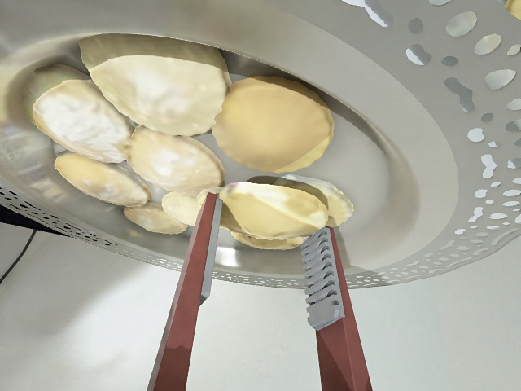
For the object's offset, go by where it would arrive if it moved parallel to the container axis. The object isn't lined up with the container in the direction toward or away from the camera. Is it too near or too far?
Too near
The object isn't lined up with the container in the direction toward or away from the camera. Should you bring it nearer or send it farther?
Farther
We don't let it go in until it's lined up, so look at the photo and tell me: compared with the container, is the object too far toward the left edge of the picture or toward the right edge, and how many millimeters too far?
Toward the right edge, 29.3 mm
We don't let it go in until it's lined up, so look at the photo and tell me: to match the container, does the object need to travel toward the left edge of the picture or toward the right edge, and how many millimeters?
Toward the left edge, 29.3 mm
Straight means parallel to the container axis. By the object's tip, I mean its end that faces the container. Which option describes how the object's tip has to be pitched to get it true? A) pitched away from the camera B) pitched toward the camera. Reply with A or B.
B
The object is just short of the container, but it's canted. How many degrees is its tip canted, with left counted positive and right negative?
+4°
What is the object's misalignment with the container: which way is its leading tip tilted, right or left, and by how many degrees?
Left, 4 degrees
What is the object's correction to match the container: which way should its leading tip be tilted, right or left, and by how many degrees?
Right, 4 degrees
